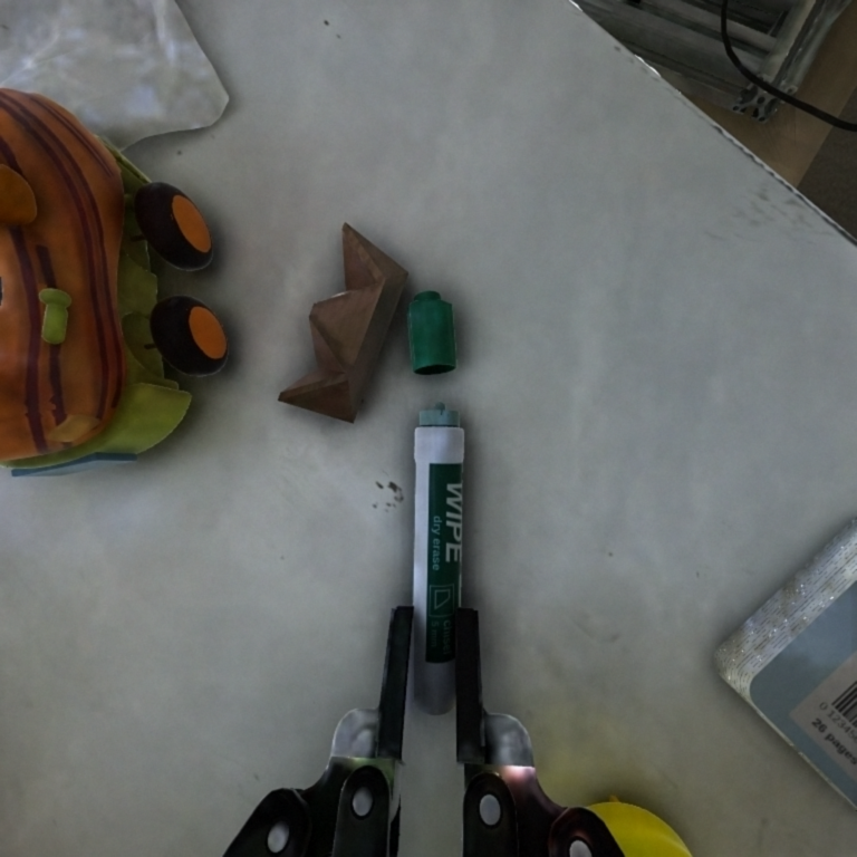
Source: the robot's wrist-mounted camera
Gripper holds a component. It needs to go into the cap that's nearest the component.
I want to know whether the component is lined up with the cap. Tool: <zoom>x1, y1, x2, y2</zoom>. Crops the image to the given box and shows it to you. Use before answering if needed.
<zoom>330, 360, 540, 570</zoom>
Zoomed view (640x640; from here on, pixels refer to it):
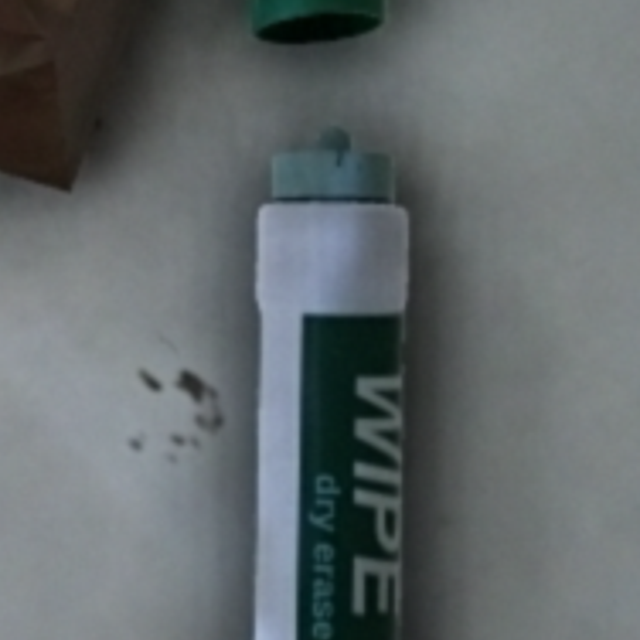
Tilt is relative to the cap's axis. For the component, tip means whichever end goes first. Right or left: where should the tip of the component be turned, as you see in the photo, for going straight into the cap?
left
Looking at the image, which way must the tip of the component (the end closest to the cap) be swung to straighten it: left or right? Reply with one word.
left
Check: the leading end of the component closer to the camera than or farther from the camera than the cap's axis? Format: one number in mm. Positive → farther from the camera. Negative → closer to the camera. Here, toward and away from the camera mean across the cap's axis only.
-2
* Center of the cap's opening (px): [318, 28]
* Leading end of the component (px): [335, 125]
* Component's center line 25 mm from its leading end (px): [331, 341]
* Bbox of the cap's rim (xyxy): [256, 12, 379, 43]
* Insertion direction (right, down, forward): [-0.10, -0.99, 0.06]
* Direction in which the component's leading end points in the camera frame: [0.02, -1.00, 0.05]
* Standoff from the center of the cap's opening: 12 mm
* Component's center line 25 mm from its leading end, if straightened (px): [357, 340]
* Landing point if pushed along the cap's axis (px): [324, 25]
